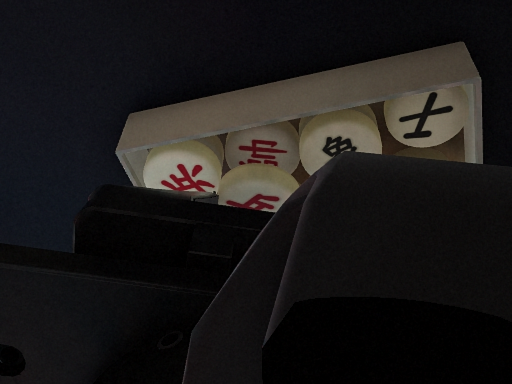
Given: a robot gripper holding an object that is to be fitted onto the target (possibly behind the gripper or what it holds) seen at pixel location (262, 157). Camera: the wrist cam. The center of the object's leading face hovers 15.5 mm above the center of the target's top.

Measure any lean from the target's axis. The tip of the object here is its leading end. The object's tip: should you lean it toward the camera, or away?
away

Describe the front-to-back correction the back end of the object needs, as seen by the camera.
Leaning toward the camera

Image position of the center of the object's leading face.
x=259, y=187

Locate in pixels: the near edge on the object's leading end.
x=261, y=160

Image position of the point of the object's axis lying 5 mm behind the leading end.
x=258, y=199

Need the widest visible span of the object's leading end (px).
80 px

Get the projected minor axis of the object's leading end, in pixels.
51 px

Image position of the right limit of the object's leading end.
x=300, y=190

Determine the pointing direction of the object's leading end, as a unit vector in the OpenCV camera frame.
[0.07, -0.78, 0.63]

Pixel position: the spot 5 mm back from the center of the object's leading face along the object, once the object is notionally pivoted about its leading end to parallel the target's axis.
x=259, y=198

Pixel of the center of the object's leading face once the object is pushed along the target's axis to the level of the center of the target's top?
x=261, y=157
